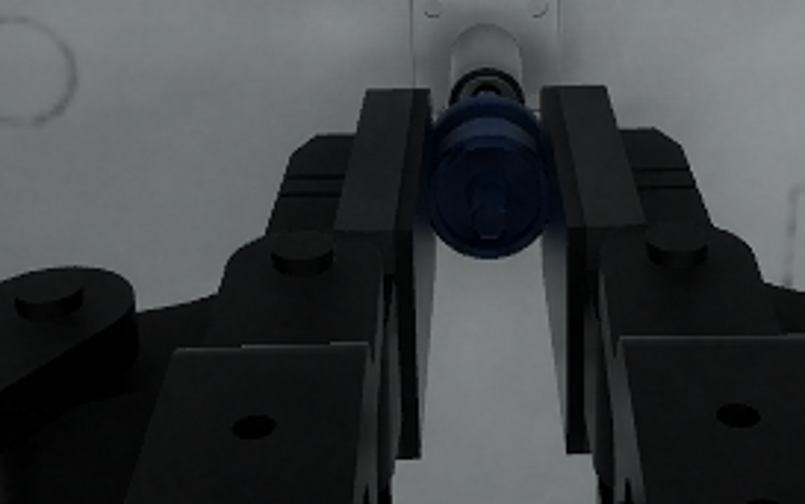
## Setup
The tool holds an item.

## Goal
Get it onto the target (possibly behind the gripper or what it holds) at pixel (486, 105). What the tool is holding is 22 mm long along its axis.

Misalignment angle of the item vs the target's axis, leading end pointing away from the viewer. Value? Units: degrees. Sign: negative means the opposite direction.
+8
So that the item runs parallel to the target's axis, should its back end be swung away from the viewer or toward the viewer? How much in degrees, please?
Away, 8°
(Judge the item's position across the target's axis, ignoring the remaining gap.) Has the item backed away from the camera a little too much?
Yes
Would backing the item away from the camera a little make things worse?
Yes
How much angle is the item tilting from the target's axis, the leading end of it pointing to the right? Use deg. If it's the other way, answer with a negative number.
0
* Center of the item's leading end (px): (487, 156)
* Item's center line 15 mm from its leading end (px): (488, 198)
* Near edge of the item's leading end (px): (485, 93)
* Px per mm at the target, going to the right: 9.0
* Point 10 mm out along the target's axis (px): (487, 141)
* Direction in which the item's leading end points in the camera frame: [-0.02, -0.21, 0.98]
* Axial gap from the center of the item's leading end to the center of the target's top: 1.9 mm
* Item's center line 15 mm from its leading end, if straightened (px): (489, 217)
